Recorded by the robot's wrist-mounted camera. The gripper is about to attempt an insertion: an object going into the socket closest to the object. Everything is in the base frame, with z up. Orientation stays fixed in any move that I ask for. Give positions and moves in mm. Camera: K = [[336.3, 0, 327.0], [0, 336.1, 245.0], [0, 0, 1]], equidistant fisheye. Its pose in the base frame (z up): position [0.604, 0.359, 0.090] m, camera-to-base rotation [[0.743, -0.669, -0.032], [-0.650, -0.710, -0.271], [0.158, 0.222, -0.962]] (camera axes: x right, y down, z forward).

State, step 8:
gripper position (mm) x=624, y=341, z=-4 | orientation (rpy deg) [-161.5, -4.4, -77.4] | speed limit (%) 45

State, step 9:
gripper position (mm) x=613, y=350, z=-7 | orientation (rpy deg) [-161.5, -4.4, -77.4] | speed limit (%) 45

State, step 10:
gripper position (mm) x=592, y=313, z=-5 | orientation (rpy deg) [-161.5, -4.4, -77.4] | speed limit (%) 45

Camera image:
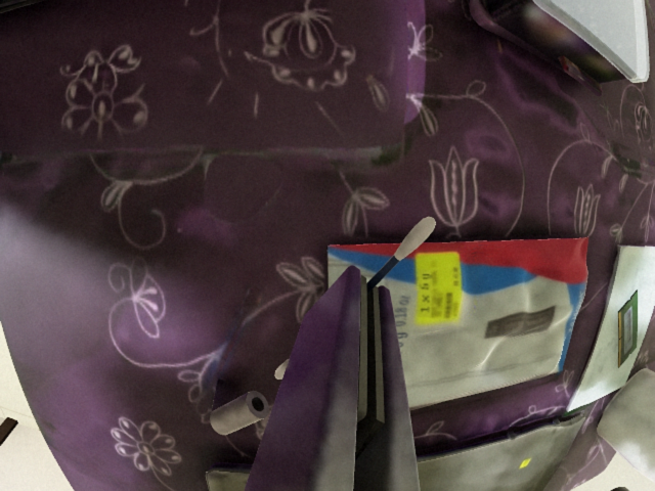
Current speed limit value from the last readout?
45%
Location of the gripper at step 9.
x=613, y=350, z=-7
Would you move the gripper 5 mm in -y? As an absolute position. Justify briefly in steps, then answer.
Now at x=592, y=313, z=-5
Move by x=0, y=-5, z=0
x: 592 + 0 = 592
y: 313 - 5 = 308
z: -5 + 0 = -5
Answer: x=592, y=308, z=-5
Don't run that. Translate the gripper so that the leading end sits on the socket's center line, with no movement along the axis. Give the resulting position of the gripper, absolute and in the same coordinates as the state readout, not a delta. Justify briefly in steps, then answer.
Now at x=592, y=313, z=-5
Move by x=-1, y=-4, z=4
x: 592 - 1 = 591
y: 313 - 4 = 309
z: -5 + 4 = -1
Answer: x=591, y=309, z=-1
